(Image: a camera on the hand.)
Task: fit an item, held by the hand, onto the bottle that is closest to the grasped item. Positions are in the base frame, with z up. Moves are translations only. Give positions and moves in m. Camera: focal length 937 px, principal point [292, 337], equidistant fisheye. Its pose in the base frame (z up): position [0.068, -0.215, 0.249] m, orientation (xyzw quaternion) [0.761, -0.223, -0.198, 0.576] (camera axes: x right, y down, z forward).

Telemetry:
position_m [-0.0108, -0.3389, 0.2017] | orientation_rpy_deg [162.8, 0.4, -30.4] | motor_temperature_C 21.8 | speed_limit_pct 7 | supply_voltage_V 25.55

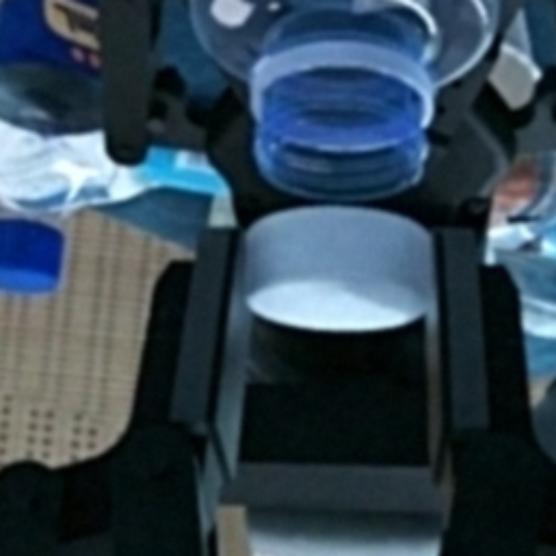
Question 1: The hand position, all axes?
[-0.0108, -0.3389, 0.2017]
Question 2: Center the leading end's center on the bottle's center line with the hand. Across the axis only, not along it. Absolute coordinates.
[-0.0077, -0.3337, 0.2017]
